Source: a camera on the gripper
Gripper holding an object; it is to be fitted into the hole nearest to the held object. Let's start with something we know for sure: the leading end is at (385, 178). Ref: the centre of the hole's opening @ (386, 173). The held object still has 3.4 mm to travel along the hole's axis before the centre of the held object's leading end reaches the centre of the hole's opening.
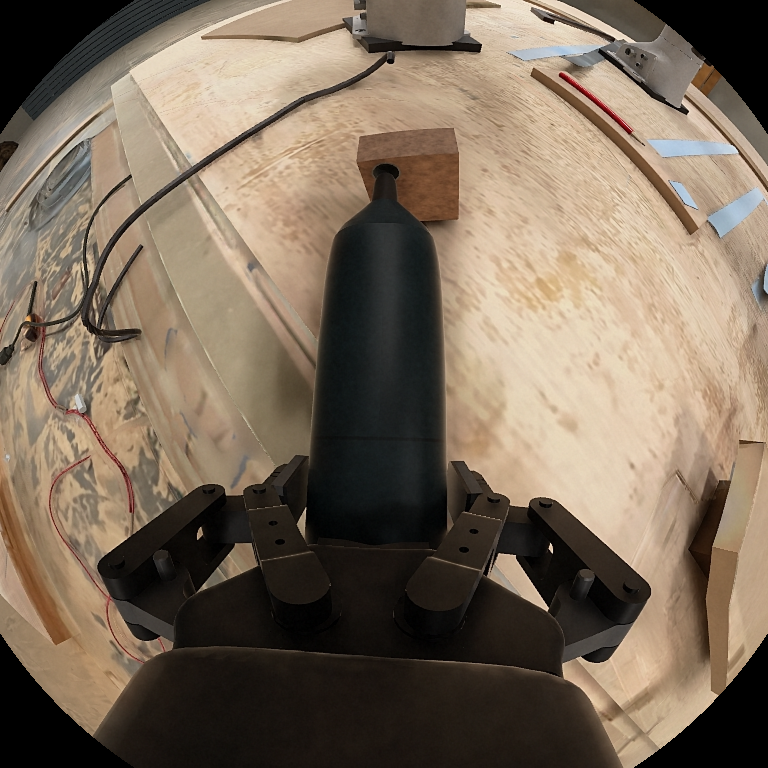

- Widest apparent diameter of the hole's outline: 26 px
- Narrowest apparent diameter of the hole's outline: 18 px
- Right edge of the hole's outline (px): (399, 173)
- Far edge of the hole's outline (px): (385, 181)
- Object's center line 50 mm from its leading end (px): (383, 242)
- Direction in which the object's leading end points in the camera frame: [0.02, -0.97, 0.24]
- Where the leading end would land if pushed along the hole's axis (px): (385, 175)
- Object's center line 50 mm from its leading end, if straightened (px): (383, 246)

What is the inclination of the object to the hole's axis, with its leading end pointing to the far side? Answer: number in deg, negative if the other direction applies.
4

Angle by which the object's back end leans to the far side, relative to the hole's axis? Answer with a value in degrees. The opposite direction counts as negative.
-4

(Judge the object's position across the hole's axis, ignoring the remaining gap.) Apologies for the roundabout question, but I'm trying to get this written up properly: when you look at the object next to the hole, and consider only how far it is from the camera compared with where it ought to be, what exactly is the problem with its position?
It's too far from the camera
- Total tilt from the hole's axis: 4°
